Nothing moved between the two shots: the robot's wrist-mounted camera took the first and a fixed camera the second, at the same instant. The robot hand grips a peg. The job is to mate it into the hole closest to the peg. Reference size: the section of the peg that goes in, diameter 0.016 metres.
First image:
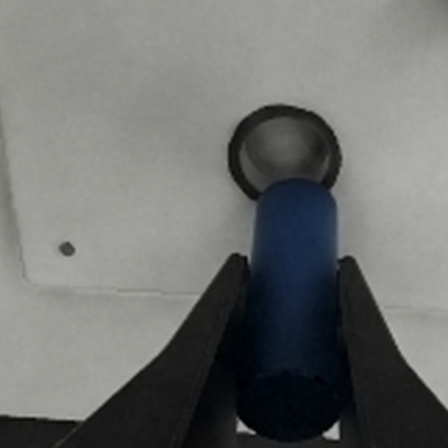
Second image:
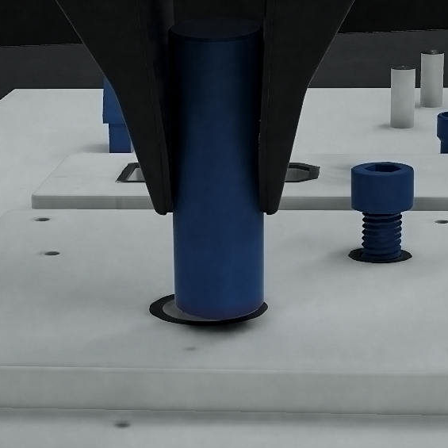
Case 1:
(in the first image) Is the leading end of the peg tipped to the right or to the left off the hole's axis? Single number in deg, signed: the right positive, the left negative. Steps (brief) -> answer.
Leading end at [296, 211]
30 mm back along its center line: [290, 316]
If it were straight, that would be at [289, 299]
The difference has a component of 2.1 px to the right
At about 6.09 px/mm, that's 2.1 / 6.09 = 0.3 mm
Its rear end leans asin(0.3 / 30) = 1° that way, so its leading end points to the left
=> -1
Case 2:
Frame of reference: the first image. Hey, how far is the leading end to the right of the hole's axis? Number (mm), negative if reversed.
3.4
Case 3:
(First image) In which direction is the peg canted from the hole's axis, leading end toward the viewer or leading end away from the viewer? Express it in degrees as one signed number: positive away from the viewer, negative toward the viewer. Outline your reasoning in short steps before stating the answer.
If it were straight, the peg would be seen about 29° from end-on
It's seen about 35° from end-on
Its rear end leans 35 - 29 = 6° away from the viewer, so its leading end points toward the viewer
=> -6
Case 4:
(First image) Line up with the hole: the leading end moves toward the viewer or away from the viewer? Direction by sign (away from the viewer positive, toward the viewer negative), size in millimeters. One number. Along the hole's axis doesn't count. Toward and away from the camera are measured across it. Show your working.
The first image: leading end at [296, 211], hole at [284, 159]
The second image: leading end at [219, 302], hole at [208, 307]
Let g be the gap along the axis, d the offset away from the first image's camera, and s the offset to the right in the first image
s ≈ 3.4 mm
In the first image it looks 9.6 mm out along the axis: 0.43 g + 0.9 d - 0.02 s = 9.6
In the second image it looks 0.8 mm out along the axis: 0.96 g - 0.29 d - 0.04 s = 0.8
Solving: g = 3.7 mm, d = 9.0 mm
=> -9.0
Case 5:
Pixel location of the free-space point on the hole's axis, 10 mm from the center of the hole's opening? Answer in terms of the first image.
[281, 183]
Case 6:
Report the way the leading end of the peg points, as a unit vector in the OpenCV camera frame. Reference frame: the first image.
[0.07, -0.63, 0.77]
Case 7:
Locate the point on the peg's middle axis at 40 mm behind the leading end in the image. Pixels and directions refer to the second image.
[214, 85]
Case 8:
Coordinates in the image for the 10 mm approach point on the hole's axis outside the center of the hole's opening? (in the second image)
[207, 255]
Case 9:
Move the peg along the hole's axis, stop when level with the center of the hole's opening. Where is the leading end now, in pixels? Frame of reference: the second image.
[219, 322]
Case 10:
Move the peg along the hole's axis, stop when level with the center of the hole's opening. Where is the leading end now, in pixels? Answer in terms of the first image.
[297, 202]
